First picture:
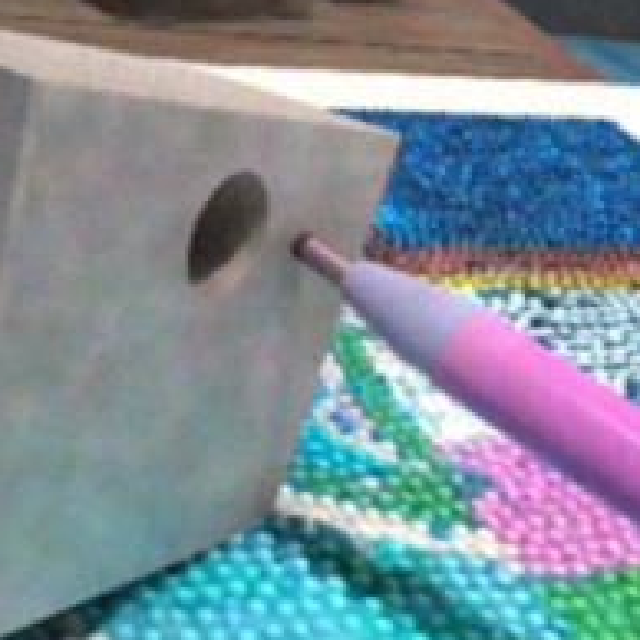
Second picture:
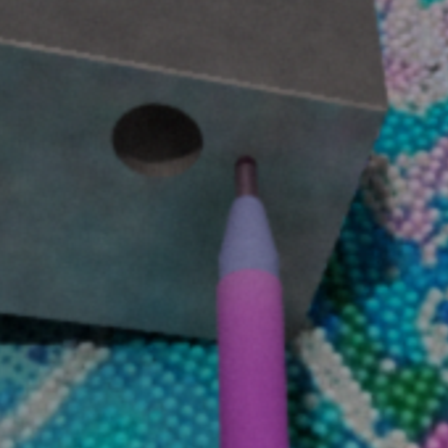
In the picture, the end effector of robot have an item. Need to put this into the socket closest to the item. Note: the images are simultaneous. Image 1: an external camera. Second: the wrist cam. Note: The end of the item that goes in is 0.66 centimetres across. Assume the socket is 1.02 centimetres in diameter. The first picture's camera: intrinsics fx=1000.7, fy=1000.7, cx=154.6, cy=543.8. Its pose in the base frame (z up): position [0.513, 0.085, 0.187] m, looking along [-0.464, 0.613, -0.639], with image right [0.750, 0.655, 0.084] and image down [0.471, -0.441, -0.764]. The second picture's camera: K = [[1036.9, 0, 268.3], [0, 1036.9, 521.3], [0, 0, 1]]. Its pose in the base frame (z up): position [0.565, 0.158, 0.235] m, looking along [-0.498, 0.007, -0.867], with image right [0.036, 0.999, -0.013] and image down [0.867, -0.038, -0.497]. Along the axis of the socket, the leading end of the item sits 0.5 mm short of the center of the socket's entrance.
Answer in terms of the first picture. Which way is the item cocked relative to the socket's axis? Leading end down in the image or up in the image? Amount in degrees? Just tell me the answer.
Up, 10°
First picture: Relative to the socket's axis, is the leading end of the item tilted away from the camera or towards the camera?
Towards
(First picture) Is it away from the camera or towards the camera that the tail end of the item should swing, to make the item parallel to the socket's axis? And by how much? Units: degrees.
Towards, 4°
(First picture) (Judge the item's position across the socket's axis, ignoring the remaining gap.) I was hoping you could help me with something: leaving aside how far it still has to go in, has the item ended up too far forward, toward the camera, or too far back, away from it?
back
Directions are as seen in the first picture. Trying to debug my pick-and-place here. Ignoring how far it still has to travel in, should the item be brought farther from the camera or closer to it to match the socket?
Closer
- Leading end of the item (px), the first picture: (298,242)
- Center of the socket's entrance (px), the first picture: (228,237)
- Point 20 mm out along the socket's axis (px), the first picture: (455,332)
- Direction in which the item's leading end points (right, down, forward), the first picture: [-0.72, -0.61, 0.34]
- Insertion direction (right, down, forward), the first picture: [-0.75, -0.47, 0.46]
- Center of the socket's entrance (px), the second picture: (157,142)
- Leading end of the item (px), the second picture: (245,161)
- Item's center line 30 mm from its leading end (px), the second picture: (252,398)
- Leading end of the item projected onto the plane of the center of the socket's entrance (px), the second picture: (245,159)
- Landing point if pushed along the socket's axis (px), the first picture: (294,240)
